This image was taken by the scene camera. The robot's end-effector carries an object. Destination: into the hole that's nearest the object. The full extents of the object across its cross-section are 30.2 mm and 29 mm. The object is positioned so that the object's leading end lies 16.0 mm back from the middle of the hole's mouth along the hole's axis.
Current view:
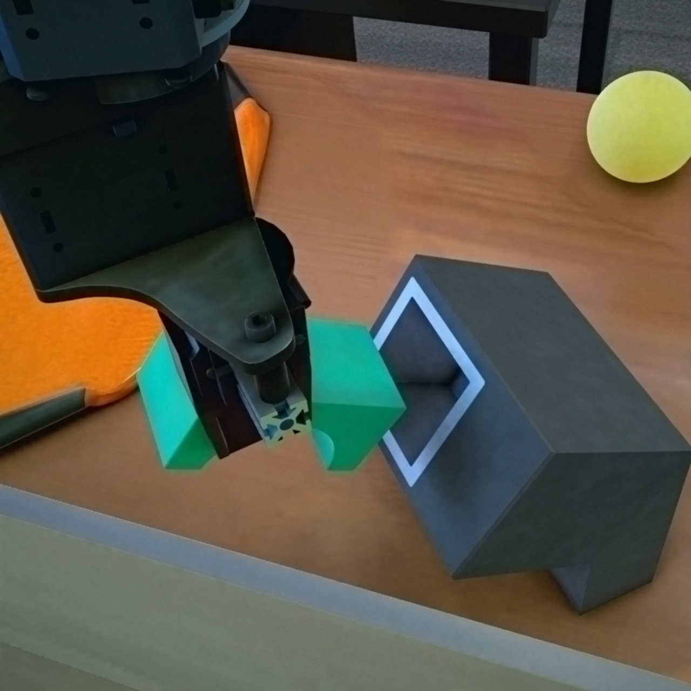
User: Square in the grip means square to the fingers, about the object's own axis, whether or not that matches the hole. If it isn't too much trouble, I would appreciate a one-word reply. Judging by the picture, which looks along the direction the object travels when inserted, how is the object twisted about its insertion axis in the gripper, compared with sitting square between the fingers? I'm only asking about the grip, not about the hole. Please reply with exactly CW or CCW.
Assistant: CW
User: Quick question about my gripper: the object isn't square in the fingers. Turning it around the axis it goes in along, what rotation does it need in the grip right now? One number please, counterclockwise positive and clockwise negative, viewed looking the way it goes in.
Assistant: 8°
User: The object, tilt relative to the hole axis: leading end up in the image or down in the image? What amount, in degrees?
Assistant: 2° down
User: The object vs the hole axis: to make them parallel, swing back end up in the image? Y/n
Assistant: no
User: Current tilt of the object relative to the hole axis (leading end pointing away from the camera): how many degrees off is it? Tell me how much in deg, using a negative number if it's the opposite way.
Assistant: 2
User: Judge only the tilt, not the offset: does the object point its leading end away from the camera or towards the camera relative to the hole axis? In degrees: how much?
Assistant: 2° away
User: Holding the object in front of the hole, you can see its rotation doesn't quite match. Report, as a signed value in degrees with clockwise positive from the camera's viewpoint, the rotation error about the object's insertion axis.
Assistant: +5 degrees
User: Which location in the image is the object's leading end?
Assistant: (360, 398)
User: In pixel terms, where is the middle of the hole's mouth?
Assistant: (411, 381)
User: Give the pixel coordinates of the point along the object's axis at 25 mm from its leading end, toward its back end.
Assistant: (287, 393)
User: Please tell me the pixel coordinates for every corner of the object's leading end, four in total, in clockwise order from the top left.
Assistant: (367, 324), (408, 407), (353, 471), (317, 389)
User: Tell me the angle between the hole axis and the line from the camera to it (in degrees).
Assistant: 51
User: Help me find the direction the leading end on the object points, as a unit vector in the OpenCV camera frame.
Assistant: [0.79, 0.08, 0.61]
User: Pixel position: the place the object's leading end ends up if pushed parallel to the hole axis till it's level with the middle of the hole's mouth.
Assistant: (404, 399)
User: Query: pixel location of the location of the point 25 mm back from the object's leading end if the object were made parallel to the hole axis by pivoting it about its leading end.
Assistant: (285, 396)
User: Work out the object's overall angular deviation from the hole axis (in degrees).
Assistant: 3
